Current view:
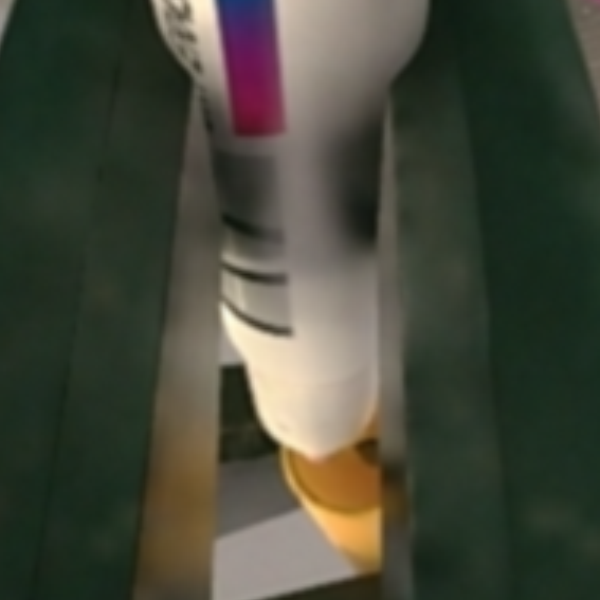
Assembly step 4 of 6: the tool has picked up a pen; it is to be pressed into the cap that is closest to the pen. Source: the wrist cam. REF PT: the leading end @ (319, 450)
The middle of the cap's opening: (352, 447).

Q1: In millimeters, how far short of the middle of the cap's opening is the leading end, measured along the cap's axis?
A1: Hard to tell from nearly end-on: probably 0 to 12 mm. A side view would settle it.
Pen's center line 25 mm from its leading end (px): (313, 357)
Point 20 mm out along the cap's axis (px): (312, 383)

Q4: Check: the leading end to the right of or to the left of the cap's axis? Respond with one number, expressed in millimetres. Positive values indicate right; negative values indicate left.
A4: -2

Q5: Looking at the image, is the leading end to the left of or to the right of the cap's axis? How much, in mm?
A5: Left, 2 mm
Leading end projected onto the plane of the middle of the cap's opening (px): (321, 453)

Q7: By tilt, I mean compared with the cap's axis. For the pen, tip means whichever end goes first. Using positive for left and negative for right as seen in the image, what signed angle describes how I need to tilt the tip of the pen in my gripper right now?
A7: -8°
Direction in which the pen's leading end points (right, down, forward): [0.08, 0.40, 0.91]

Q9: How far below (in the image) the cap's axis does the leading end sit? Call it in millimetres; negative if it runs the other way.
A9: 0

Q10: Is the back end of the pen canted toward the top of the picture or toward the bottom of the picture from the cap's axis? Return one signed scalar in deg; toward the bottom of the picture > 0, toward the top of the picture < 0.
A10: -1
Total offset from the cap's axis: 2 mm
